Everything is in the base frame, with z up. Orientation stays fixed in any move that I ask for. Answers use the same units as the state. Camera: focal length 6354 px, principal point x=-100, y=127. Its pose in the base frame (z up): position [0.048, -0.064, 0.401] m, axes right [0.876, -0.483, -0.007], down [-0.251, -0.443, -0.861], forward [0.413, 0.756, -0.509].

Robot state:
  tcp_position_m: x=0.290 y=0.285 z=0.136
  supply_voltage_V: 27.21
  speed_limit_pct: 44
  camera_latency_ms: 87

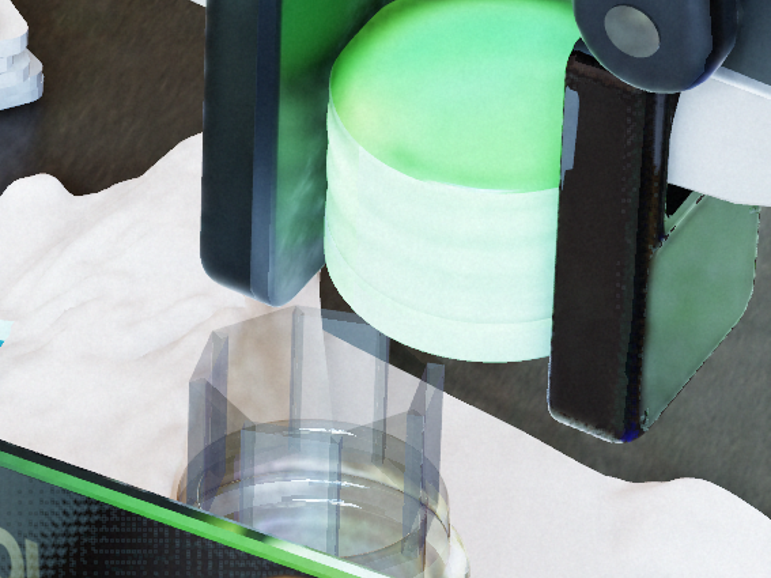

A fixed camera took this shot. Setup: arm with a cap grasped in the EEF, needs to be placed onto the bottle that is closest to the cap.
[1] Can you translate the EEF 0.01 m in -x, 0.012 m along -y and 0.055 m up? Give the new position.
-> x=0.280 y=0.273 z=0.191
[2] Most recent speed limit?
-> 44%
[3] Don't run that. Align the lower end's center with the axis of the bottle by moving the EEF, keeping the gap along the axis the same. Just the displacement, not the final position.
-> x=-0.009 y=0.010 z=0.000
